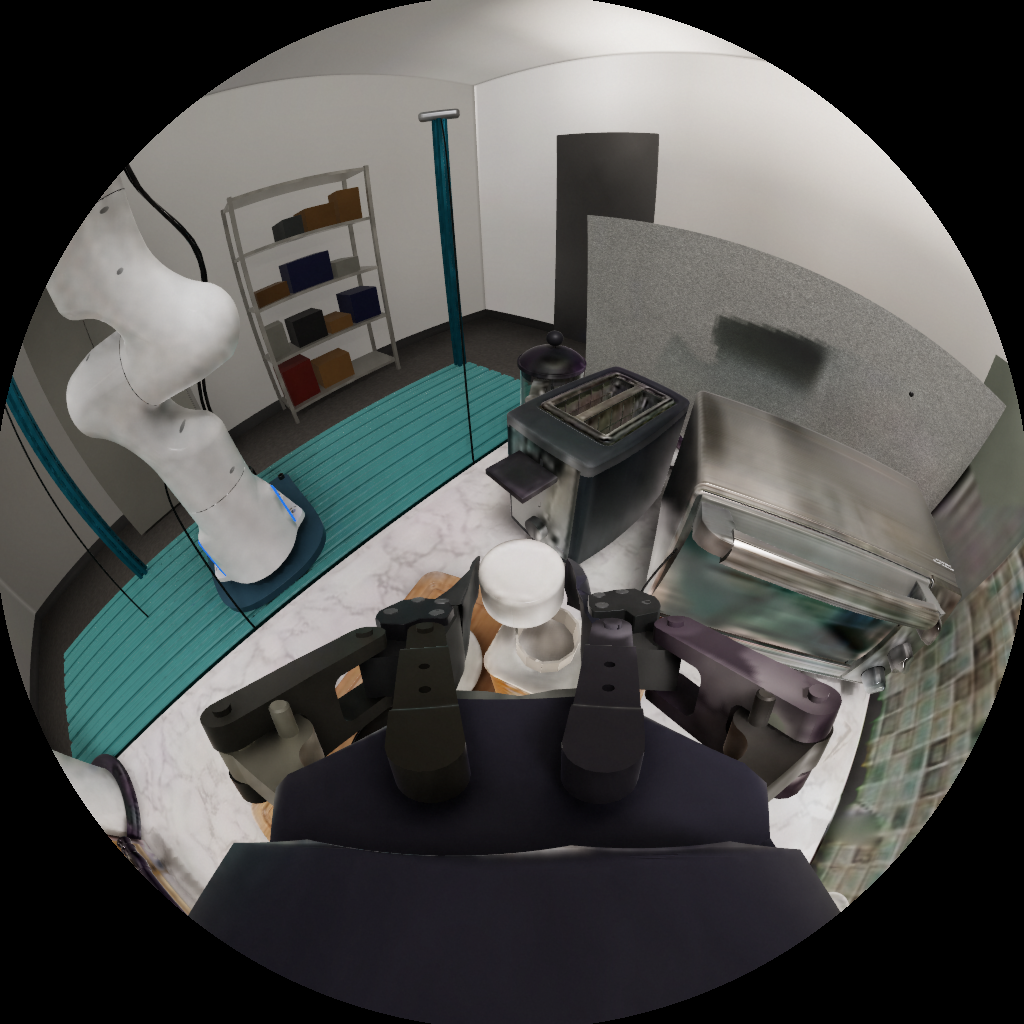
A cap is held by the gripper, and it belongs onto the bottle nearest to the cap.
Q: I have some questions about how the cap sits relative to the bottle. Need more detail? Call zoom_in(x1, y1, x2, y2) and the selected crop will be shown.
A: zoom_in(450, 530, 640, 720)
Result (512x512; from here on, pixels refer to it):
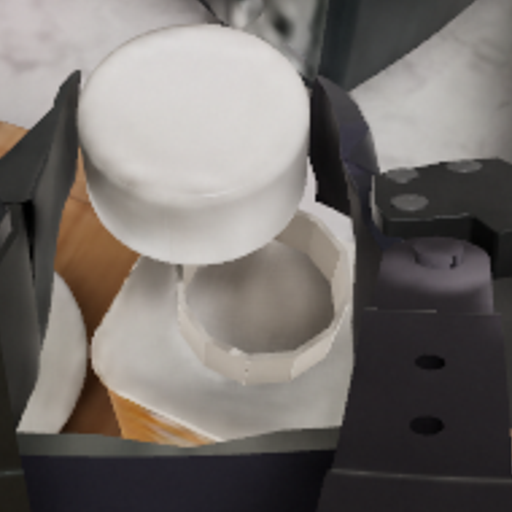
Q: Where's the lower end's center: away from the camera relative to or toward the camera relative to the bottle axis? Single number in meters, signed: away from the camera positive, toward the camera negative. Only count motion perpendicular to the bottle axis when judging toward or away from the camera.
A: +0.0111
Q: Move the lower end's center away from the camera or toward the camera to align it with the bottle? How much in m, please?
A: toward, 0.0111 m
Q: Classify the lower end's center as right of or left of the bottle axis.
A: left
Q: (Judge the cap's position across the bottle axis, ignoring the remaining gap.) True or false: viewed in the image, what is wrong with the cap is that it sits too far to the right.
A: False
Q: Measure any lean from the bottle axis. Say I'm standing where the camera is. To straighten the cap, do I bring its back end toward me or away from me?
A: Toward
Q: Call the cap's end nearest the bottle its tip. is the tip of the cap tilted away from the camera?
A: no
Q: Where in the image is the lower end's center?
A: (196, 173)
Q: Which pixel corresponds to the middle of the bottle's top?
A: (264, 278)
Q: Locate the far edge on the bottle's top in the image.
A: (268, 199)
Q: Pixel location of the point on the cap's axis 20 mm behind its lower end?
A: (194, 107)
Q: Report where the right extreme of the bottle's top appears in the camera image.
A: (353, 282)
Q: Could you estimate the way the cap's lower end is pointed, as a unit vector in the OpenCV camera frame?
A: [0.04, 0.76, 0.65]
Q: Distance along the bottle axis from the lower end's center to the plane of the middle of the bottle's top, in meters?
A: 0.0231 m
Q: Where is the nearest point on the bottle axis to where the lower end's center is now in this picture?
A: (272, 230)
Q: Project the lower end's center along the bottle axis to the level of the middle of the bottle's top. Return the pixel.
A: (196, 225)
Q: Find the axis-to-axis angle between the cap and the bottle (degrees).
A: 7 degrees
